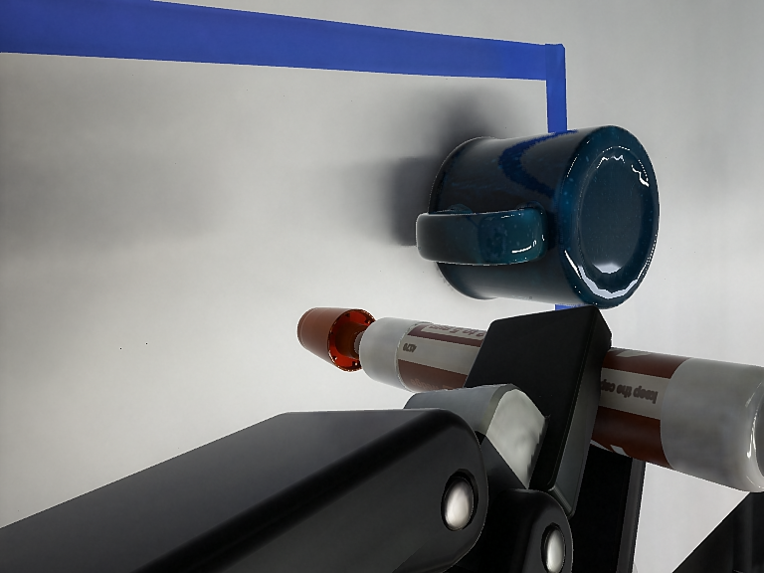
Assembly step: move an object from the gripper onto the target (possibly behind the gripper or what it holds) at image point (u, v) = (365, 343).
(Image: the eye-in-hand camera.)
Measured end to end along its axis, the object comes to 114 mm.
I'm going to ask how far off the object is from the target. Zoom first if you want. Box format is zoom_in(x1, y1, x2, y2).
zoom_in(300, 260, 490, 450)
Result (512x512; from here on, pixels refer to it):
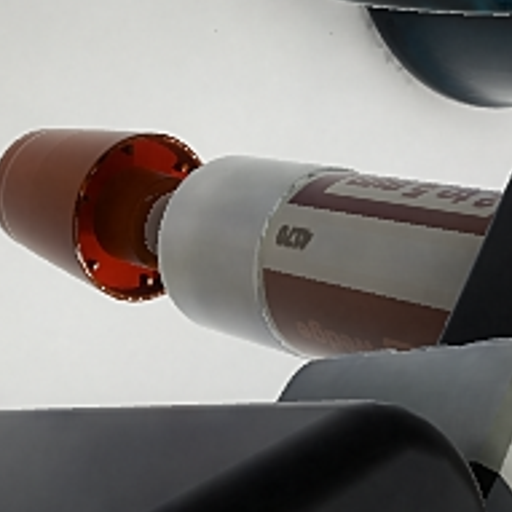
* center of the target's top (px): (175, 226)
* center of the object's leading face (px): (230, 242)
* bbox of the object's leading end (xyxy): [156, 154, 300, 331]
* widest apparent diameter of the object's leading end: 178 px
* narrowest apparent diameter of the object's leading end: 143 px
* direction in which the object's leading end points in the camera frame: [-0.57, -0.03, 0.82]
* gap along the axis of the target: 10.3 mm
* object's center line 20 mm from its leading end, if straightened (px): (364, 281)
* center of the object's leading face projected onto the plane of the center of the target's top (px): (172, 225)
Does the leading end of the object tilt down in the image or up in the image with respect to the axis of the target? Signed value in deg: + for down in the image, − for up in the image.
+2
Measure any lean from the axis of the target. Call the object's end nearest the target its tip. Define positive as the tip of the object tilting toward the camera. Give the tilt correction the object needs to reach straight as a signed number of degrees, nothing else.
4
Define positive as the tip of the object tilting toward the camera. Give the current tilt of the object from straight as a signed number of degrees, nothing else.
-4
